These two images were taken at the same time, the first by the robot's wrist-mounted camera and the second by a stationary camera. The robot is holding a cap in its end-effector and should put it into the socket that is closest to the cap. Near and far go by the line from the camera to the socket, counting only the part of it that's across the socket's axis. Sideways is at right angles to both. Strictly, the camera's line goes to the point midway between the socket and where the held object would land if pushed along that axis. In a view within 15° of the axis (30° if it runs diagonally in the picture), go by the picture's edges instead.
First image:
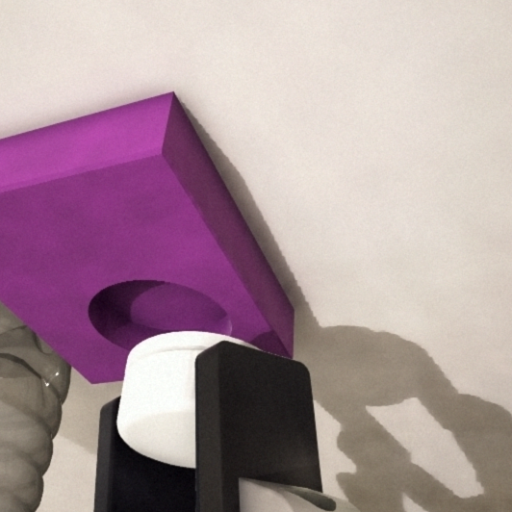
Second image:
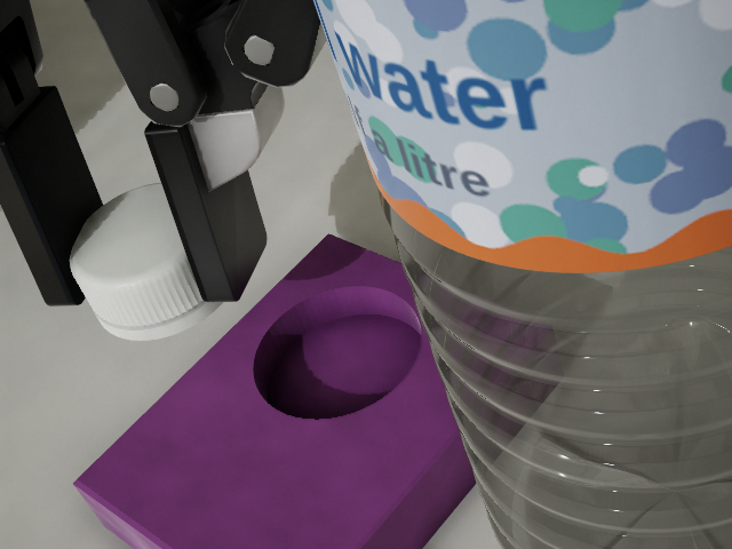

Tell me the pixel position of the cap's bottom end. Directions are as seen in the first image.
(202, 370)
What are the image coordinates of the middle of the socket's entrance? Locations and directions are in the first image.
(159, 322)
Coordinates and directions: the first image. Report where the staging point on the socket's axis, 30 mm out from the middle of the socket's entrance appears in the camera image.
(140, 435)
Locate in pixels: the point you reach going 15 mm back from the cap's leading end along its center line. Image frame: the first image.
(194, 442)
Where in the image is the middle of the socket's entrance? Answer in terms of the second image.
(336, 349)
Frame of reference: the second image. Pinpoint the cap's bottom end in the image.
(168, 284)
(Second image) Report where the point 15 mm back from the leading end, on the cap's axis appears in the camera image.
(138, 229)
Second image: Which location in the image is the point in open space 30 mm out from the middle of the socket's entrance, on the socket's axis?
(292, 246)
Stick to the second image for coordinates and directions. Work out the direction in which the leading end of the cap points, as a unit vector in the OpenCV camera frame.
[0.26, 0.70, 0.66]
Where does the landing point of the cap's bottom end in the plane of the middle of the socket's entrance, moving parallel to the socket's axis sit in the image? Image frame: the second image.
(212, 365)
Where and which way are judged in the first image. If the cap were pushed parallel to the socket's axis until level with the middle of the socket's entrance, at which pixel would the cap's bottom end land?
(214, 270)
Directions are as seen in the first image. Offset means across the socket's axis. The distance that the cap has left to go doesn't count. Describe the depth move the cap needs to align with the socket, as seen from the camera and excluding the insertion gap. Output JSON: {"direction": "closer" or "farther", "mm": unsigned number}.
{"direction": "farther", "mm": 25.2}
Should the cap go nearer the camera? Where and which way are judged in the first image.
No
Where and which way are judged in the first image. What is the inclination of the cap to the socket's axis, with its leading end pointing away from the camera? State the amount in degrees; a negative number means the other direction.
0
